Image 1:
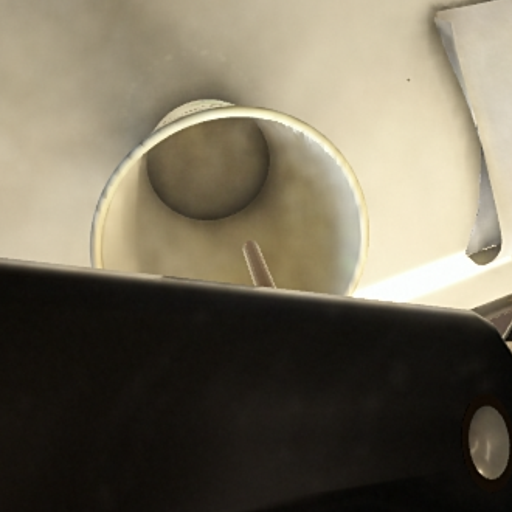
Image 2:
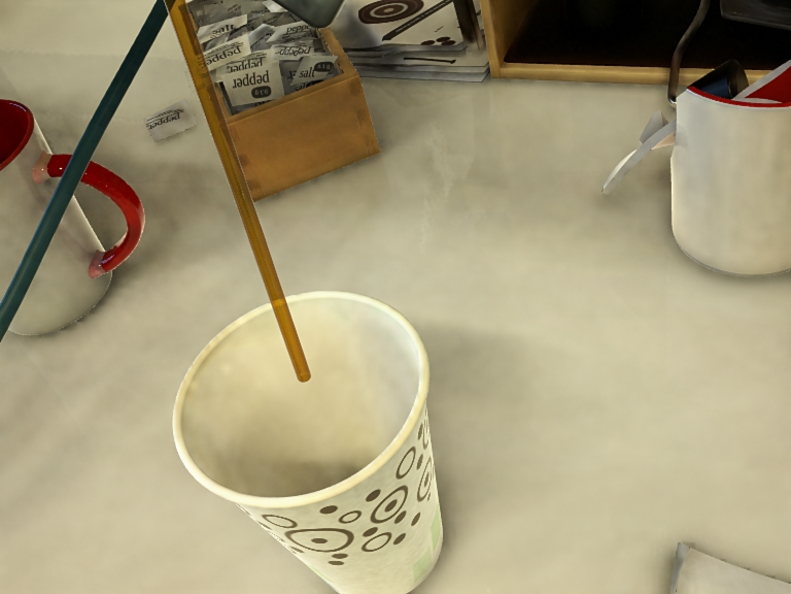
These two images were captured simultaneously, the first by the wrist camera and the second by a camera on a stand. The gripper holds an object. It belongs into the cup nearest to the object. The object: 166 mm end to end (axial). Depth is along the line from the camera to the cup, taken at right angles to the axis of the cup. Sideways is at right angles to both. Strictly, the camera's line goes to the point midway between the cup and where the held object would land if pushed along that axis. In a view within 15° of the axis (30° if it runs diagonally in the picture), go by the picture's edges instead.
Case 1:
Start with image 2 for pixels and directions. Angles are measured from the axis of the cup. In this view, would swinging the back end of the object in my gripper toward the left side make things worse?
No
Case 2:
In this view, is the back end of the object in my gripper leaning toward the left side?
No
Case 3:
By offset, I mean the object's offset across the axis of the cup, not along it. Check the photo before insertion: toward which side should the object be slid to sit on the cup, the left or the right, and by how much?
The left, 3.0 mm
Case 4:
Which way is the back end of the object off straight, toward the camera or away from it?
Away from the camera, by 5°.
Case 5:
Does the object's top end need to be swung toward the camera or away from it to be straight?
The top end needs to be swung toward the camera.
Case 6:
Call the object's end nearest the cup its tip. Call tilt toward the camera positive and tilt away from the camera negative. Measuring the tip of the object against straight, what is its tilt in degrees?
+5°
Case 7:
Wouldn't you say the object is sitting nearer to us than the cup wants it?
Yes
